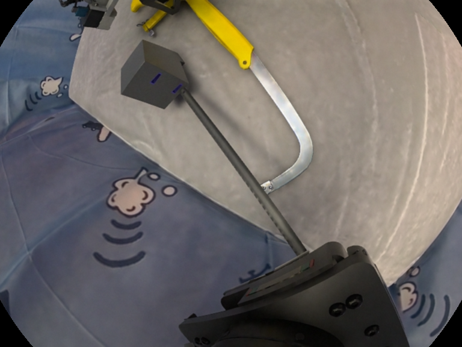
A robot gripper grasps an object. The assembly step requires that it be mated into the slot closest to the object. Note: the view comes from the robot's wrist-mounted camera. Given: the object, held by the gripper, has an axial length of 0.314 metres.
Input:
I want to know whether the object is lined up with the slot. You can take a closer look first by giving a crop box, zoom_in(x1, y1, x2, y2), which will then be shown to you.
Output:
zoom_in(130, 40, 230, 140)
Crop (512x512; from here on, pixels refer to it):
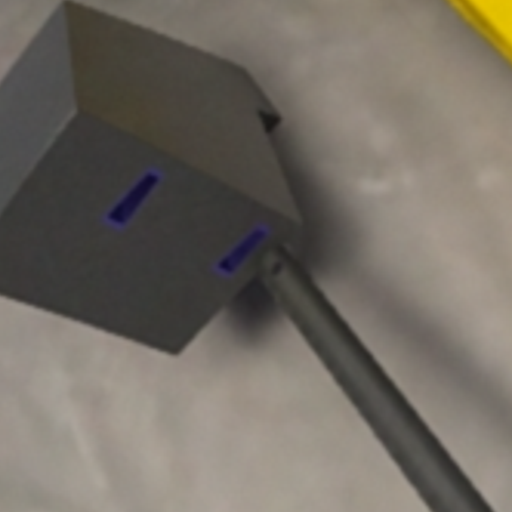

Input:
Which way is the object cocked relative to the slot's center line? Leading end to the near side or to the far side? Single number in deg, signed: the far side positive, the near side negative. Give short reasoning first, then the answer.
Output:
If it were straight, the object would be seen about 43° from end-on
It's seen about 41° from end-on
Its back end leans 43 - 41 = 2° to the near side, so its leading end points to the far side
Final answer: +2

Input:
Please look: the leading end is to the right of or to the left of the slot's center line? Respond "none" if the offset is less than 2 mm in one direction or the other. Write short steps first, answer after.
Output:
Leading end at [266, 254], slot at [244, 251]
Gap along the axis ≈ 0.6 mm
Pushed straight in, it lands at [266, 253]
Its miss has a component of 20.3 px right
Scale that way ≈ 4.05 px/mm
Offset = 20.3 / 4.05 = 5.0 mm
Final answer: Right

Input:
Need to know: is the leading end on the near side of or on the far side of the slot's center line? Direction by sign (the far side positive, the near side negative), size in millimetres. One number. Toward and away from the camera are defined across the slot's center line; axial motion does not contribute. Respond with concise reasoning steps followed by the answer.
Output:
Leading end at [266, 254], slot at [244, 251]
Gap along the axis ≈ 0.6 mm
Pushed straight in, it lands at [266, 253]
Its miss has a component of 9.8 px to the far side
Scale that way ≈ 2.84 px/mm
Offset = 9.8 / 2.84 = 3.5 mm
Final answer: +3.5

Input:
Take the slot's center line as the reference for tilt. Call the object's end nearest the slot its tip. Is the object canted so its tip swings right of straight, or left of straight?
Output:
Left
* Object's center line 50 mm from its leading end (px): [357, 373]
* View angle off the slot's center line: 42 deg
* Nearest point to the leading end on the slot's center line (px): [244, 252]
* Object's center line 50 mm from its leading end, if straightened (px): [318, 399]
